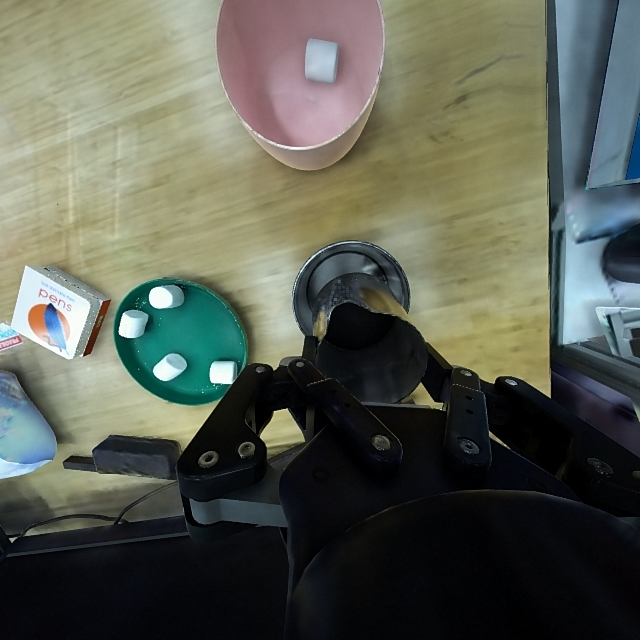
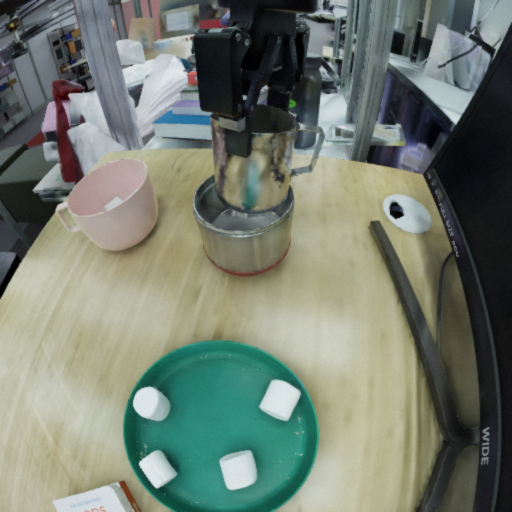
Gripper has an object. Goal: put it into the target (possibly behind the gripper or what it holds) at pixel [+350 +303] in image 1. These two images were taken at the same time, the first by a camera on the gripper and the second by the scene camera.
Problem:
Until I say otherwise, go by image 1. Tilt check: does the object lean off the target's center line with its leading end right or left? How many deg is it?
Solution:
Left, 2°

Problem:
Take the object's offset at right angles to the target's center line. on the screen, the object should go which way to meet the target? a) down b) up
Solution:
b

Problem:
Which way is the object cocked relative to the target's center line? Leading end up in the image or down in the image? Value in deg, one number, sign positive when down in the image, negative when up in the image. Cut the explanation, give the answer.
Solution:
-6

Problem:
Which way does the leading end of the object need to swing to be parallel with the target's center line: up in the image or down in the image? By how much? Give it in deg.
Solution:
Down, 6°
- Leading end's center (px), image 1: [354, 314]
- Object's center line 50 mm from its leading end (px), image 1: [362, 338]
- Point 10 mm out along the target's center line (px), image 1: [350, 305]
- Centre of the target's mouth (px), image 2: [242, 194]
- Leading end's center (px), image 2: [251, 188]
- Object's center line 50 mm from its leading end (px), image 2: [255, 149]
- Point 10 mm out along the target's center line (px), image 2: [242, 187]
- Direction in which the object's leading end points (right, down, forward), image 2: [-0.09, 0.59, 0.80]
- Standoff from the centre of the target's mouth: 8 mm
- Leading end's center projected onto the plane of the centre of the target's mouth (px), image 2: [251, 194]
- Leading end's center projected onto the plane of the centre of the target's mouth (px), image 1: [353, 312]

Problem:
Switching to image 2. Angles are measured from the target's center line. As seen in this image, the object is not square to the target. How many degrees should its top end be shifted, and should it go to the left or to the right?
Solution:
7 degrees, to the left

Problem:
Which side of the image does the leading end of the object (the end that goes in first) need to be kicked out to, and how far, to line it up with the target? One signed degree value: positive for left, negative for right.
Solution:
-7°
